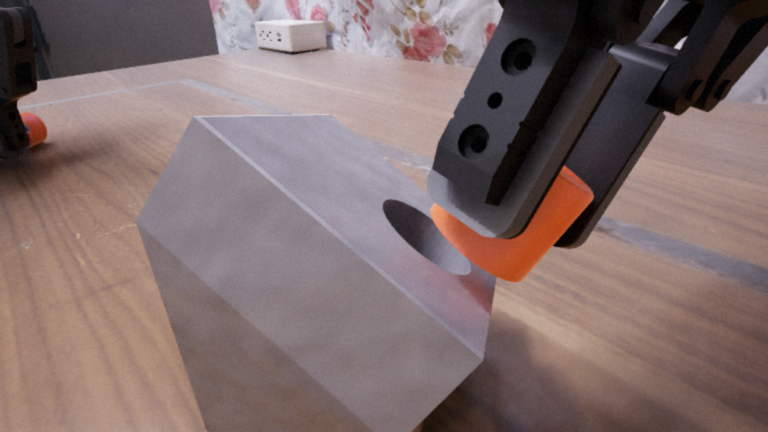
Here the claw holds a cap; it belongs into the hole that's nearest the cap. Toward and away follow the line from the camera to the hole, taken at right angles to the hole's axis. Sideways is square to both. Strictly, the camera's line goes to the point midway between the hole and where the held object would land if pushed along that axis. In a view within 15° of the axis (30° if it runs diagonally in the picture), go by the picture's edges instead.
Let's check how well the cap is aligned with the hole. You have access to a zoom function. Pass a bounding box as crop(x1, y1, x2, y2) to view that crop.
crop(310, 142, 600, 432)
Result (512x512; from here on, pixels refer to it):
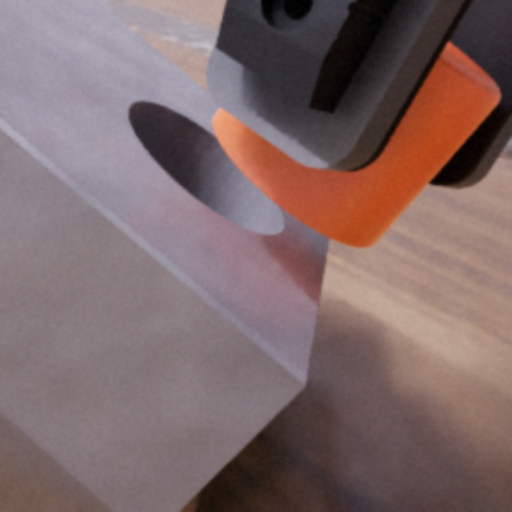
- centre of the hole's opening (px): (207, 164)
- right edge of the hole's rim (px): (282, 228)
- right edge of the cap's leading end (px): (376, 240)
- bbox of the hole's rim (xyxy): [128, 101, 283, 234]
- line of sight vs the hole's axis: 72 degrees
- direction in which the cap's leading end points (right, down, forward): [-0.54, 0.76, 0.37]
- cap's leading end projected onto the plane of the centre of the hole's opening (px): (254, 221)
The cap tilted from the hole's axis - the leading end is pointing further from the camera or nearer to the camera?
further
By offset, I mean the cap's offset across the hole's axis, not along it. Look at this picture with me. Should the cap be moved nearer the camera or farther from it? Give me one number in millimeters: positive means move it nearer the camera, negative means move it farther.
-5.9 mm
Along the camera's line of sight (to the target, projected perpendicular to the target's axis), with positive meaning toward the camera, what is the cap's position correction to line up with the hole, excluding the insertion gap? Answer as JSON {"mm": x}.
{"mm": -5.9}
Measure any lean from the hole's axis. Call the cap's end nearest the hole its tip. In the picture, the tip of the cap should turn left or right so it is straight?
left
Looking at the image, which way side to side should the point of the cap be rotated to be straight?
Left
